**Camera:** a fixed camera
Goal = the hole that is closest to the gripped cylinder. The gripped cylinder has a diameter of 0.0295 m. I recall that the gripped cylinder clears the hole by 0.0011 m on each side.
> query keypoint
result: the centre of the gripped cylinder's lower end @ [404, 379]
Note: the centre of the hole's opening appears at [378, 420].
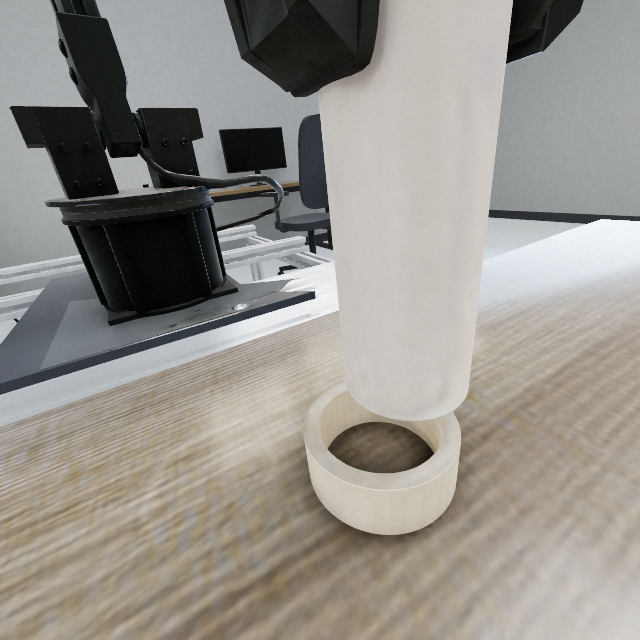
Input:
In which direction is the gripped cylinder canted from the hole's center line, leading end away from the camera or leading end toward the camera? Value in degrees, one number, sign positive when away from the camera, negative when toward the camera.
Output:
1

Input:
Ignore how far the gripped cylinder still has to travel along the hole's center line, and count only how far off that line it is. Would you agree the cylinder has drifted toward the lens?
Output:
No

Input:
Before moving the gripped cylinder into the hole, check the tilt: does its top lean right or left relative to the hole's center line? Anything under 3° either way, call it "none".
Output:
none

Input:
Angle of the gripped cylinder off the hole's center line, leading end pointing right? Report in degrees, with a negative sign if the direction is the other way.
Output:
1

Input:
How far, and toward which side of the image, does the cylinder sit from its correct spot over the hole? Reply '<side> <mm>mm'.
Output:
right 7mm

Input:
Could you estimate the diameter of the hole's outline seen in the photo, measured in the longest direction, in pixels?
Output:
123 px

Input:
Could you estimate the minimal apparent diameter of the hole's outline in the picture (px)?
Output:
88 px

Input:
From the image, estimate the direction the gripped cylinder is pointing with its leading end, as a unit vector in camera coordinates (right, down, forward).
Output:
[0.11, 0.89, 0.44]

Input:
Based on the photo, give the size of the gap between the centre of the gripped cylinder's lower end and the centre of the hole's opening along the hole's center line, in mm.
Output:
13 mm

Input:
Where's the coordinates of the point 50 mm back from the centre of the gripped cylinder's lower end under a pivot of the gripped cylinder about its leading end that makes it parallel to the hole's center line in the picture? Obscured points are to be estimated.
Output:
[407, 159]

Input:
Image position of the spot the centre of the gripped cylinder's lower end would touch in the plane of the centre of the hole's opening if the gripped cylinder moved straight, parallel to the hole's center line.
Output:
[403, 417]
